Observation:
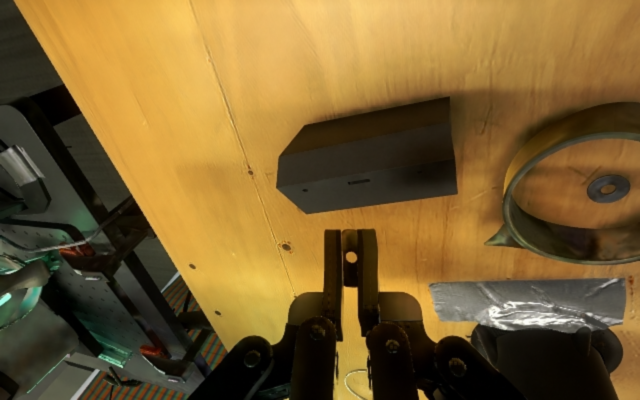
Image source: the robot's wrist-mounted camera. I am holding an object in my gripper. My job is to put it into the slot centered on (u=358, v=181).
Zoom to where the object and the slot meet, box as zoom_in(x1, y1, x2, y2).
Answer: zoom_in(240, 130, 430, 320)
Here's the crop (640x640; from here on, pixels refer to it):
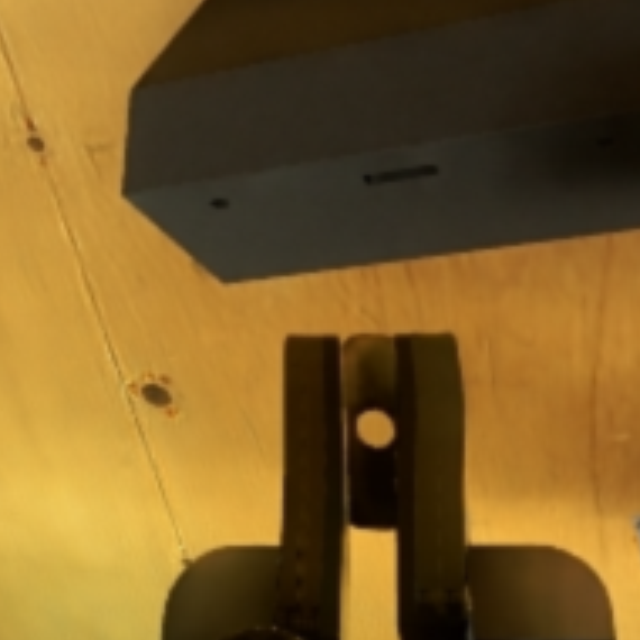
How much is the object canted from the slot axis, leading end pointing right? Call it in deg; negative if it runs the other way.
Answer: +0.3
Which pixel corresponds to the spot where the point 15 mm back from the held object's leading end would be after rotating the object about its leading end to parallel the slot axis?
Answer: (376, 448)
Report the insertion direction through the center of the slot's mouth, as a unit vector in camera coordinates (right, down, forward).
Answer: [0.02, -0.91, 0.41]
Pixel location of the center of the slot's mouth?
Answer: (400, 174)
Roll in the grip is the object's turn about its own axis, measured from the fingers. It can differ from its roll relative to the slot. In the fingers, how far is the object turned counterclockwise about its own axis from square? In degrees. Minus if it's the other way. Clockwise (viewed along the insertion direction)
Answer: -10.1
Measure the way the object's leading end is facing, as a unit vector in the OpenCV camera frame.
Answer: [0.04, -0.86, 0.51]
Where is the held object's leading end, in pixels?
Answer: (374, 335)
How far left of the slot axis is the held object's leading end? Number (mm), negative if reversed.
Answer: +4
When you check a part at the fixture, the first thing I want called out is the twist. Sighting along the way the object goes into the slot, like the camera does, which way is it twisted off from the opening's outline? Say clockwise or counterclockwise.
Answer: clockwise
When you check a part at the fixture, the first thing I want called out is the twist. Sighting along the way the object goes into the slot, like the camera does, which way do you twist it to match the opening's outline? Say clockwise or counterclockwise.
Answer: counterclockwise
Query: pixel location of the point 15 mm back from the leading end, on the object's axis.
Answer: (375, 444)
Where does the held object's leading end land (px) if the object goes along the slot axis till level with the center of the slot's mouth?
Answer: (370, 134)
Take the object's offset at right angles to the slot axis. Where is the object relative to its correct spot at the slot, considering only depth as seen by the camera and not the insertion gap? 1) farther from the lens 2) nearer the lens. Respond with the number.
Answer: 2
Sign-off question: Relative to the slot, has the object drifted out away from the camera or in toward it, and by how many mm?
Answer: In toward the camera, 13 mm
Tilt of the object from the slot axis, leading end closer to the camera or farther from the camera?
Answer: farther
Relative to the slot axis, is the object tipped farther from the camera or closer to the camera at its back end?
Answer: closer
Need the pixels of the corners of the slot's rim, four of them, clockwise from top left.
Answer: (361, 175), (435, 163), (440, 173), (367, 185)
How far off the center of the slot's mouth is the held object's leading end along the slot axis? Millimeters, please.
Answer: 31 mm
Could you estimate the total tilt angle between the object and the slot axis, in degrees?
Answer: 6.2
